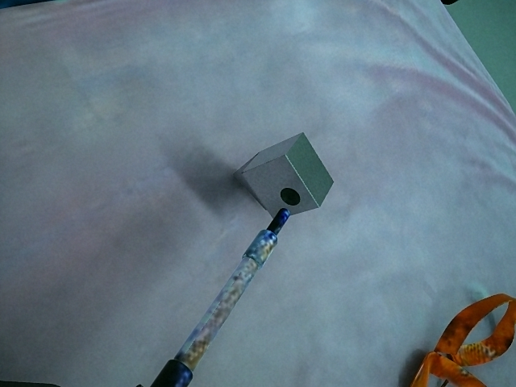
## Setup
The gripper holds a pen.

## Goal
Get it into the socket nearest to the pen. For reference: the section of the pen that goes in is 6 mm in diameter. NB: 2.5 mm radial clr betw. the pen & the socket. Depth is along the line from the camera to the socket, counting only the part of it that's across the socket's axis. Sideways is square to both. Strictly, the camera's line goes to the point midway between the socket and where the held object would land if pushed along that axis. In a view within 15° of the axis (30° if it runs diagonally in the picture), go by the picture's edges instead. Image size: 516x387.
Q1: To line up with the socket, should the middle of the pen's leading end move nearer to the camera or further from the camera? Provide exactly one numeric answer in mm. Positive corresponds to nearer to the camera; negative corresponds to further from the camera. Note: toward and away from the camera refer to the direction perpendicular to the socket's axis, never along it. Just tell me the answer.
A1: 3.2

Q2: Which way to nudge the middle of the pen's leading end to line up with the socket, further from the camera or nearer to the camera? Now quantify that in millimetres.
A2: 3.2 mm nearer

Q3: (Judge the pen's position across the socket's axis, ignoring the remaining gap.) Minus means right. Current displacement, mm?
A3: -2.2 mm

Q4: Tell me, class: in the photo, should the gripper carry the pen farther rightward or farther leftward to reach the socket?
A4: It should carry it farther leftward.

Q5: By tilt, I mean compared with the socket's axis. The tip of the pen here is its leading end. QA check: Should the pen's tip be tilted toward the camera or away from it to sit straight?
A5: The tip should be tilted 2° away from the camera.

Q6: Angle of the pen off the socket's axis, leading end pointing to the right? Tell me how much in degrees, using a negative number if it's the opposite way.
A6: 0
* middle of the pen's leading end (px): [285, 211]
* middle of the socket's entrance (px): [290, 196]
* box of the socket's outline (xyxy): [280, 187, 300, 205]
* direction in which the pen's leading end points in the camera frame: [0.45, -0.58, 0.68]
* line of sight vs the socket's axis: 43°
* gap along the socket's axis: 7.8 mm
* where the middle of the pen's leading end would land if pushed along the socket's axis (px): [291, 202]
